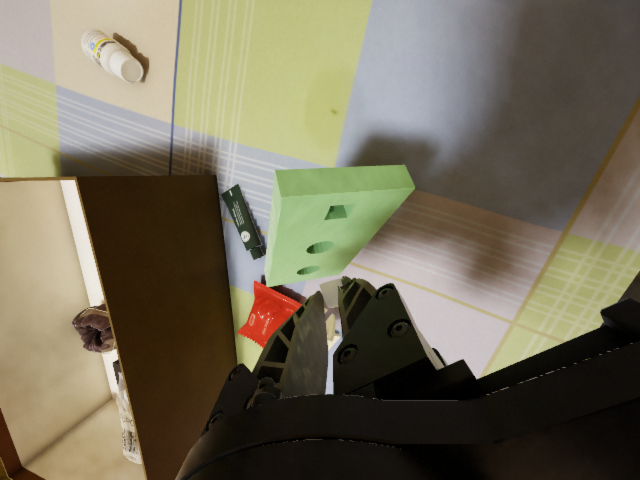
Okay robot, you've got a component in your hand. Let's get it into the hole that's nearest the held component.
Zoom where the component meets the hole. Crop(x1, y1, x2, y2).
crop(270, 190, 390, 310)
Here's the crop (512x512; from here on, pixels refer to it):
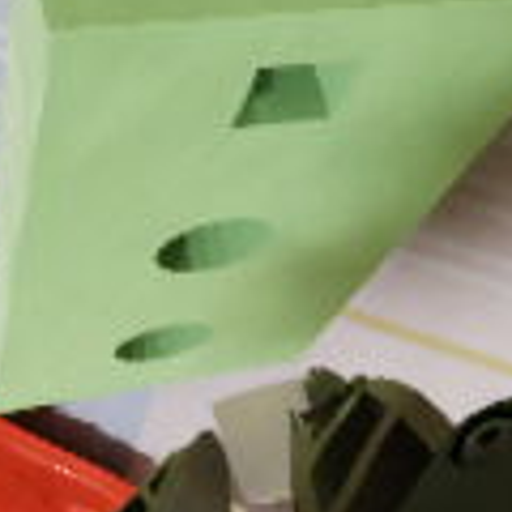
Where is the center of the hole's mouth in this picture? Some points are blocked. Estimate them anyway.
(215, 246)
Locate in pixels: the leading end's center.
(265, 391)
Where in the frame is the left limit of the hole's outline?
(155, 262)
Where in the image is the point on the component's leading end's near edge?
(264, 385)
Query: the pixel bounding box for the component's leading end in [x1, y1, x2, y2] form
[210, 375, 321, 406]
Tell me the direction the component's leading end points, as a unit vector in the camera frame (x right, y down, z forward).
[-0.24, -0.93, 0.26]
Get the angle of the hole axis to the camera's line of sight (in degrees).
69
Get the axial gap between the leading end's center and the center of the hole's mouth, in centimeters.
2.14
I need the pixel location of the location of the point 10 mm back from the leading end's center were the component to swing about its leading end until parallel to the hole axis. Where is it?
(285, 464)
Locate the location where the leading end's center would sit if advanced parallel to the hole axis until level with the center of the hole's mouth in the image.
(227, 247)
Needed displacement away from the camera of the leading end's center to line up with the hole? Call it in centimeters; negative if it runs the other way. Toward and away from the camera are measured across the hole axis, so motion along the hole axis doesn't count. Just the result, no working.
-0.16
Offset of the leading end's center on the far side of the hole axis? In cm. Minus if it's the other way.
0.16
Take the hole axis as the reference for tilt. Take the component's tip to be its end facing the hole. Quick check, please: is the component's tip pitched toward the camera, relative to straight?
Yes
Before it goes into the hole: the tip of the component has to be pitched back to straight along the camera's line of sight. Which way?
Away from the lens
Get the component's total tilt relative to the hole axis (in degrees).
8
